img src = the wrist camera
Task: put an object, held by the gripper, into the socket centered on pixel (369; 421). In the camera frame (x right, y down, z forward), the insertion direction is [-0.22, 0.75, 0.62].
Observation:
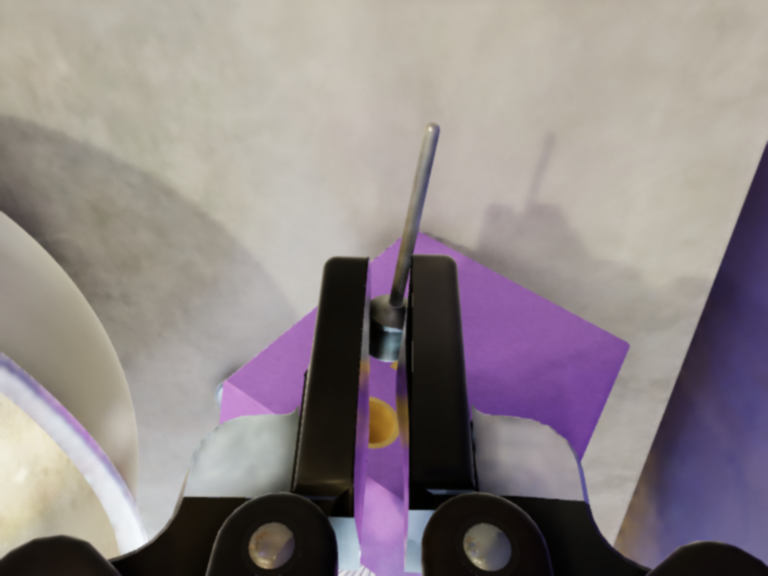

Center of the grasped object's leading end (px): (386, 347)
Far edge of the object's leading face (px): (390, 333)
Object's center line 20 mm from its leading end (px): (407, 245)
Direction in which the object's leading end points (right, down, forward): [-0.15, 0.78, 0.60]
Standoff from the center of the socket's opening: 28 mm
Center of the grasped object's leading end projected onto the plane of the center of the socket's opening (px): (353, 449)
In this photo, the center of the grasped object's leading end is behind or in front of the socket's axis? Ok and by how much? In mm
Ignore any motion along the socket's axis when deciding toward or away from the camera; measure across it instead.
8 mm in front
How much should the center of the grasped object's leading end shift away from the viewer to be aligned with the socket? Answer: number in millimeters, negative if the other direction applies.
+8
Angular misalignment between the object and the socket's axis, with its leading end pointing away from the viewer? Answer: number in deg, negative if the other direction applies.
-1
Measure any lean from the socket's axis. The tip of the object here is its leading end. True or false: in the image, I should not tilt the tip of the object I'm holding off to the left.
False
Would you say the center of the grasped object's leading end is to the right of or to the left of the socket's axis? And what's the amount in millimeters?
1 mm left
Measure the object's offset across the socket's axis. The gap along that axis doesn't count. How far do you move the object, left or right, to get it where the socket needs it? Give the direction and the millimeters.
1 mm right
